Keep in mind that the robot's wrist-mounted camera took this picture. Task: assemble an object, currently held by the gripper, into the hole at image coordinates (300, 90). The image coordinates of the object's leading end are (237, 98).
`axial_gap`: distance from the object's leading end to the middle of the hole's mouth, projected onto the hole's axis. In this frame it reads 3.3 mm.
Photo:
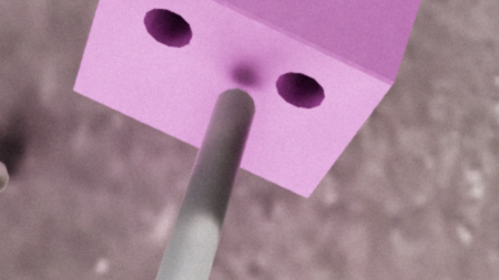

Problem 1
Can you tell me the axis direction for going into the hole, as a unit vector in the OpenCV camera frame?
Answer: [0.30, -0.80, 0.51]

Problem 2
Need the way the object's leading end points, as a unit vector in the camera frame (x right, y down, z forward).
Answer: [0.18, -0.72, 0.67]

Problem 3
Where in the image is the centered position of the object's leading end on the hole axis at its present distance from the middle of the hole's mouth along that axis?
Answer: (292, 110)

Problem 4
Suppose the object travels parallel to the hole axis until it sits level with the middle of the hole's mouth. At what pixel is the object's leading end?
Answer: (245, 79)

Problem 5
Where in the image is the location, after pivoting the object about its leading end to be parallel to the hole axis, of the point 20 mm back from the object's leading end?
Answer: (184, 223)

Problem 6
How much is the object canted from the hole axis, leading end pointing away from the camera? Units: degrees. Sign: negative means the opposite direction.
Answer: 11.1

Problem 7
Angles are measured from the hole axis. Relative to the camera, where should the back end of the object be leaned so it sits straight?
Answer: Away from the camera

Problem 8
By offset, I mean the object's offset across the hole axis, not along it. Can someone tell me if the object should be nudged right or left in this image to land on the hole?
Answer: It should be nudged right.

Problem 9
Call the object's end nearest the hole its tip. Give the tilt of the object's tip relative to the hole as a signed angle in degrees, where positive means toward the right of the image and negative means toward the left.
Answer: -4.4°

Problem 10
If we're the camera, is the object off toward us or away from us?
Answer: away from us

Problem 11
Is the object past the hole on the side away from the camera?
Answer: Yes
